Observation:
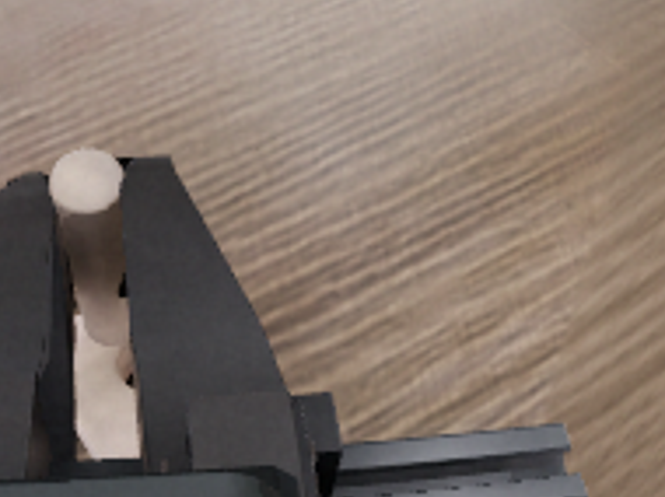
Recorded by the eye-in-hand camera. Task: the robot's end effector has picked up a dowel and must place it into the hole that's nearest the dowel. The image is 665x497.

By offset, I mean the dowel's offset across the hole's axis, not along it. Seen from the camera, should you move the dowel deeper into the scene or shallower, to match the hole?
Shallower
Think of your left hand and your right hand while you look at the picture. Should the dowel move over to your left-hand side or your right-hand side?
It should move over to the right-hand side.
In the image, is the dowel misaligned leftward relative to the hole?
Yes
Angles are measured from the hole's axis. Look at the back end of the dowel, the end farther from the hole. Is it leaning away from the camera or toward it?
Toward it
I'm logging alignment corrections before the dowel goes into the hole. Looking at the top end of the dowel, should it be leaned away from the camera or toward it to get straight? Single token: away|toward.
away
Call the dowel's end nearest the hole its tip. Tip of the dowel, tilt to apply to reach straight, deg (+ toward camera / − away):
2°
